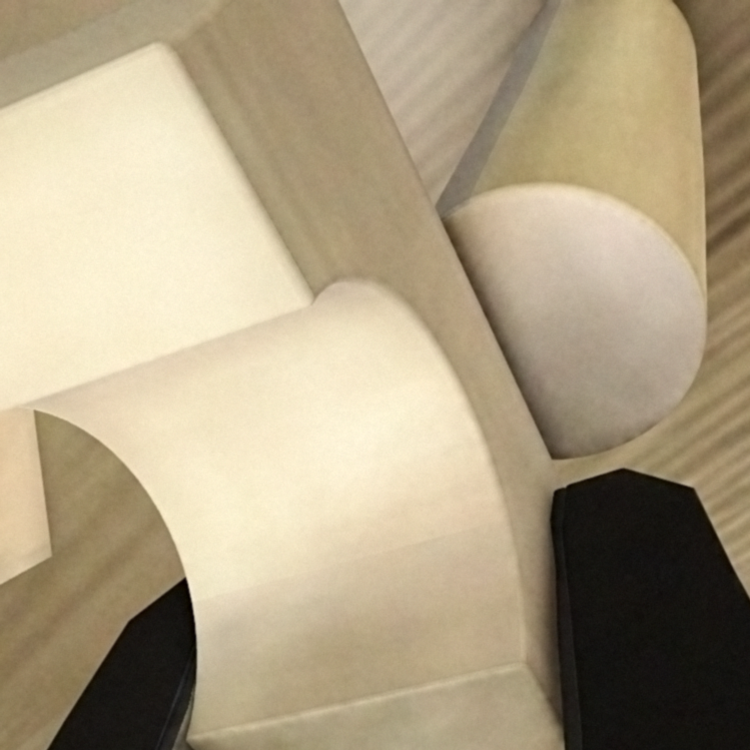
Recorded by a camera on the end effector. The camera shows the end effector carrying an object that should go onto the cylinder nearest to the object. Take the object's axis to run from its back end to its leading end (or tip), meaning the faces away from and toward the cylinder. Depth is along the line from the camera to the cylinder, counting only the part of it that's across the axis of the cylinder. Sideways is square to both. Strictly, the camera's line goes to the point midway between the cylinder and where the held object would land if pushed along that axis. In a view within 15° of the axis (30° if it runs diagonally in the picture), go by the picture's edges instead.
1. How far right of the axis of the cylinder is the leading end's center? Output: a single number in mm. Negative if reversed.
-18.7

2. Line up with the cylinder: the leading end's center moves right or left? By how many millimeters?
18.7 mm right

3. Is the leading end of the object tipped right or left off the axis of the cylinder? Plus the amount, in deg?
5 degrees left

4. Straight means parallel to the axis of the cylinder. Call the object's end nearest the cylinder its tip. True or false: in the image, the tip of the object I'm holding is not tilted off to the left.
False

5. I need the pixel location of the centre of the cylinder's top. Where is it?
(544, 338)

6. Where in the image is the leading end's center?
(326, 334)

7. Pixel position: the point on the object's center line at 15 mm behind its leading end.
(288, 434)

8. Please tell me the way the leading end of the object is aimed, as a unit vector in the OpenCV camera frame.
[0.04, -0.56, 0.82]

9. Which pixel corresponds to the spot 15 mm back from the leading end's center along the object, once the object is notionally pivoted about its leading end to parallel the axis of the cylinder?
(269, 432)

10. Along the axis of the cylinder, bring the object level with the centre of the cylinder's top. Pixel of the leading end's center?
(338, 313)
